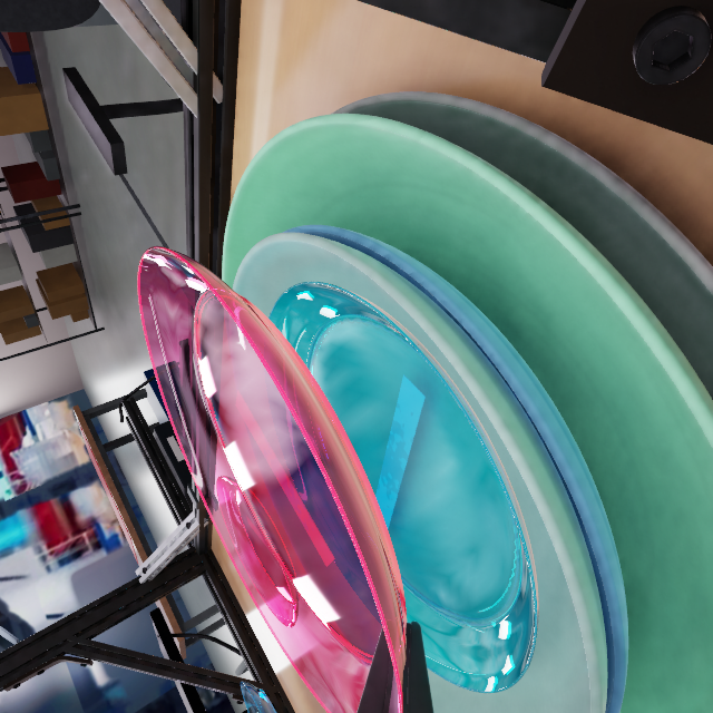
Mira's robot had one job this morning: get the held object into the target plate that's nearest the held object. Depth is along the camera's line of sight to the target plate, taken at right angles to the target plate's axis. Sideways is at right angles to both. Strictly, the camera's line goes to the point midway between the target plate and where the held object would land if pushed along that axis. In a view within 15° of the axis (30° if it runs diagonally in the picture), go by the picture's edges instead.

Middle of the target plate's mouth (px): (353, 505)
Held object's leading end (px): (282, 475)
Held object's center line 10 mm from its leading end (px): (254, 489)
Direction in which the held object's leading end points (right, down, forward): [0.81, -0.36, 0.46]
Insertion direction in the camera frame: [0.81, -0.34, 0.48]
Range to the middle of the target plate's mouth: 21.1 cm
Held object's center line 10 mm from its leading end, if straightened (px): (254, 489)
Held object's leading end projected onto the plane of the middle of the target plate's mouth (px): (344, 443)

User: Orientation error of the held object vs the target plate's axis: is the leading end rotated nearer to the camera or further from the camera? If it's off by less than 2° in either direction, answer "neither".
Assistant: neither

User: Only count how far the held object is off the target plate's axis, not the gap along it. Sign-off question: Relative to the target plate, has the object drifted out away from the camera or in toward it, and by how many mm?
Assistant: In toward the camera, 18 mm

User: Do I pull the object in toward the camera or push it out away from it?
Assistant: Push it out away from the camera, 18 mm.
